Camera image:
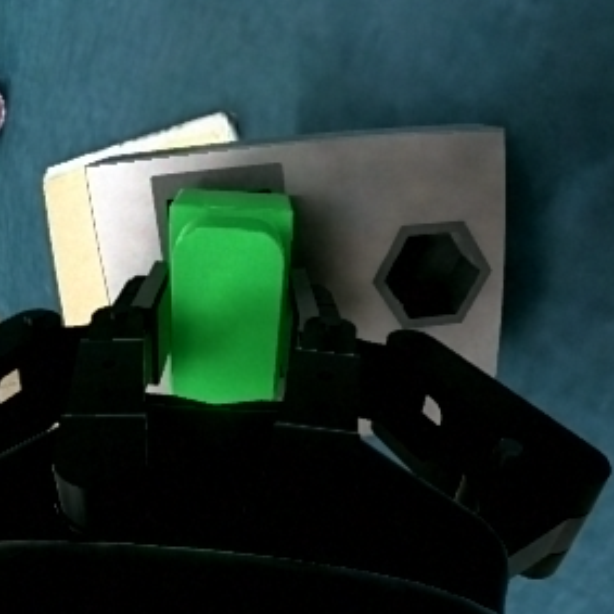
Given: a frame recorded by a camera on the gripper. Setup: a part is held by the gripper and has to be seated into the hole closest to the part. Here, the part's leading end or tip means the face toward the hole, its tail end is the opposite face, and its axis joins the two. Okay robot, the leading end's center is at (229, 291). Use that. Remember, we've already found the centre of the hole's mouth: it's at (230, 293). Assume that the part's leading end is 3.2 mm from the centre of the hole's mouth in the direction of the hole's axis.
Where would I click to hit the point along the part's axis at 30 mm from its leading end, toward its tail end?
(225, 333)
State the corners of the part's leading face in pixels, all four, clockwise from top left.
(180, 188), (287, 194), (272, 381), (178, 376)
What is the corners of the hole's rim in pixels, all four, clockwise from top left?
(165, 199), (271, 189), (289, 377), (195, 382)
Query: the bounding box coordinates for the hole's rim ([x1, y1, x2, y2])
[165, 189, 289, 382]
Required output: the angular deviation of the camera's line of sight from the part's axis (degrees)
22 degrees
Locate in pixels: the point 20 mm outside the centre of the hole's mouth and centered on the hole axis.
(222, 318)
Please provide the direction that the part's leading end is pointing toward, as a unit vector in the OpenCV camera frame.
[-0.03, -0.28, 0.96]
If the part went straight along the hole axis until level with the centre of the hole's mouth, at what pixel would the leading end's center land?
(230, 288)
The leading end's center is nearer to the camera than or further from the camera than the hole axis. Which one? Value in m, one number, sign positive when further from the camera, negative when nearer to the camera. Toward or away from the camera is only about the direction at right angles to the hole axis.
-0.0018
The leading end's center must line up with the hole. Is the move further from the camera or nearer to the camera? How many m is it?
Further, 0.0018 m
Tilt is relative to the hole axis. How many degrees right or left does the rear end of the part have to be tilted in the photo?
4° left.
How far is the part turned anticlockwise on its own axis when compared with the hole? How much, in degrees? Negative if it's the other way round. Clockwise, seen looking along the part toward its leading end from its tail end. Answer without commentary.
-9
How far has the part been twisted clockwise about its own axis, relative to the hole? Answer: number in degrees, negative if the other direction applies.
9
